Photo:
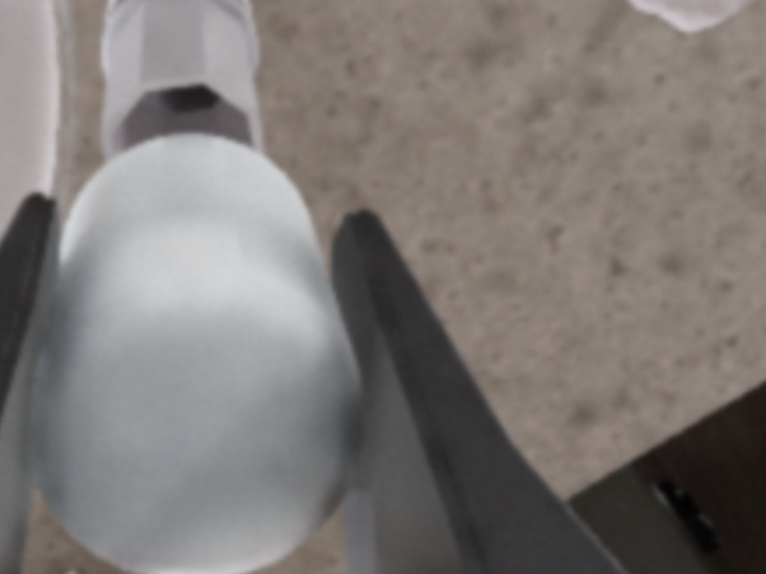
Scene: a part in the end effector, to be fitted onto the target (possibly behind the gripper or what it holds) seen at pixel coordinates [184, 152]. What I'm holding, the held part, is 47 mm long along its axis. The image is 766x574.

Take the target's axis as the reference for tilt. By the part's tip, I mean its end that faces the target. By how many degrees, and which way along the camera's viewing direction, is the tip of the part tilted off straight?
6° away from the camera
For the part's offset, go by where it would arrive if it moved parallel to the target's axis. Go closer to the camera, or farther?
Farther.
